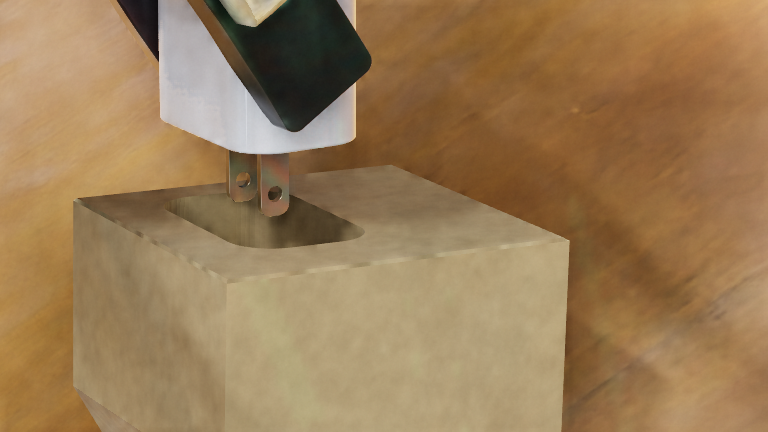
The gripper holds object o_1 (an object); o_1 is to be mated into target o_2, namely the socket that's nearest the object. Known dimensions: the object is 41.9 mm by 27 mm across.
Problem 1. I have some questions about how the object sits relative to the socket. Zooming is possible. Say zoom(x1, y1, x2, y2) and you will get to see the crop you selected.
zoom(100, 20, 450, 370)
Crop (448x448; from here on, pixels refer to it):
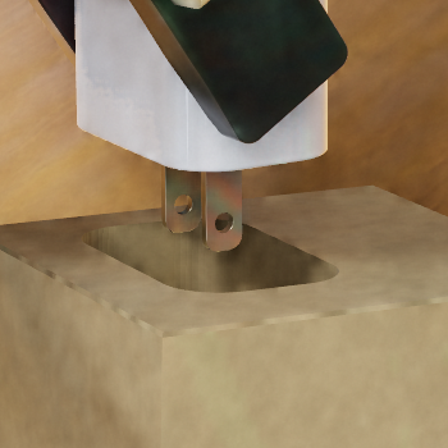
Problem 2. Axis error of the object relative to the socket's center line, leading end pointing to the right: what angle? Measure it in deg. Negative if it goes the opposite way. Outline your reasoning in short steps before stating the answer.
Leading end at (201,240)
10 mm back along its center line: (201,177)
If it were straight, that would be at (202,176)
The difference has a component of 1.7 px to the left
At about 6.58 px/mm, that's 1.7 / 6.58 = 0.3 mm
Its back end leans asin(0.3 / 10) = 2° that way, so its leading end points to the right
Answer: 2
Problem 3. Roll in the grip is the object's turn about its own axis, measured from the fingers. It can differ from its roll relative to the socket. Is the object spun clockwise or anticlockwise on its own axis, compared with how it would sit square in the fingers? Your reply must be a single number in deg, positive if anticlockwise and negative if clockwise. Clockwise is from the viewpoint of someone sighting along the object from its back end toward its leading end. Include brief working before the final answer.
Across its leading end, its midline runs from (184,243) to (218,237)
Square in the fingers, that would run from (184,243) to (219,237)
So it's rolled about 1° anticlockwise
Answer: 1
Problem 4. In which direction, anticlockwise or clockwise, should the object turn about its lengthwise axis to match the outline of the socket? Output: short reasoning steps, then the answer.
Across its leading end, its midline runs from (184,243) to (218,237)
Matched to the socket, that would run from (184,243) to (219,237)
So it's rolled about 2° anticlockwise
Answer: clockwise
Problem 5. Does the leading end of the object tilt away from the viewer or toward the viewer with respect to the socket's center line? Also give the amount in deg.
1° away
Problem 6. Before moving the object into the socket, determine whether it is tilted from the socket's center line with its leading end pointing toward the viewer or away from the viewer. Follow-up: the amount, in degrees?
1° away
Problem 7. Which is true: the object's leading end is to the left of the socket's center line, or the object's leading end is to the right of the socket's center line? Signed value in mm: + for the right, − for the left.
-1.1
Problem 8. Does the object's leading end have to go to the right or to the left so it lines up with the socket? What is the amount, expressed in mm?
1.1 mm right
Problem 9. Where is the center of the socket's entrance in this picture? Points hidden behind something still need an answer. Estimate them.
(208,254)
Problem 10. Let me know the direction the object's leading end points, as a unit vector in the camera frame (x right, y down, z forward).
[0.00, 0.96, 0.27]
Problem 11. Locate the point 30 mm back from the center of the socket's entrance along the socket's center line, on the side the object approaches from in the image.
(211,61)
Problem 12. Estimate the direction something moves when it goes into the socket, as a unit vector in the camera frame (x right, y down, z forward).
[-0.03, 0.97, 0.25]
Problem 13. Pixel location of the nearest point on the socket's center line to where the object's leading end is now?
(208,241)
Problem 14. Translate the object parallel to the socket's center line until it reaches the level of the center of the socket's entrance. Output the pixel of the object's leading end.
(201,253)
